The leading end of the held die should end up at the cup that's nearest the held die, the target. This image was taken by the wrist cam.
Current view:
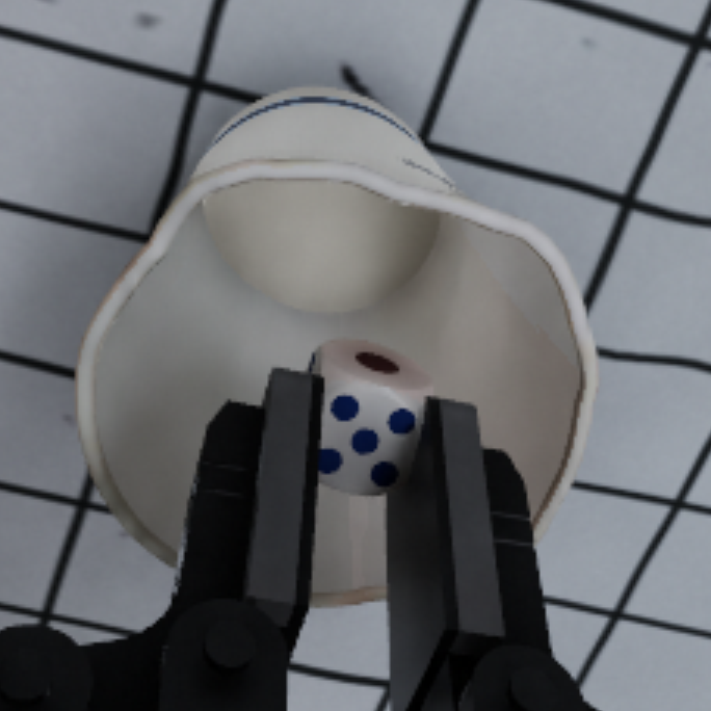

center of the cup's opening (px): (348, 405)
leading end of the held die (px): (356, 391)
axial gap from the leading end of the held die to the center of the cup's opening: 0.3 cm
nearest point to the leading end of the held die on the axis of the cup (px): (349, 415)
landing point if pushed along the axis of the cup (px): (355, 381)

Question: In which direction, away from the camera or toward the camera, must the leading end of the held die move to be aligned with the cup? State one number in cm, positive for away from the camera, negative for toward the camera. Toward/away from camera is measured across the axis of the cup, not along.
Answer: 0.4

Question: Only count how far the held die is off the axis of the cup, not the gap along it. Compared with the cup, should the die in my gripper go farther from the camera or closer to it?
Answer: It should go farther from the camera.

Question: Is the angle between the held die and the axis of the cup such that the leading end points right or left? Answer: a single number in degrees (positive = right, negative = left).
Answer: -3

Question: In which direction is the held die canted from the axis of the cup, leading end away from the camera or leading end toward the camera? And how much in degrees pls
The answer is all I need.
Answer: away, 10°

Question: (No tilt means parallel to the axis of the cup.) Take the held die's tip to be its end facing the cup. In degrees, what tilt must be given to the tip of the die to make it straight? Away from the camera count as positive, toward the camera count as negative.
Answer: -10°
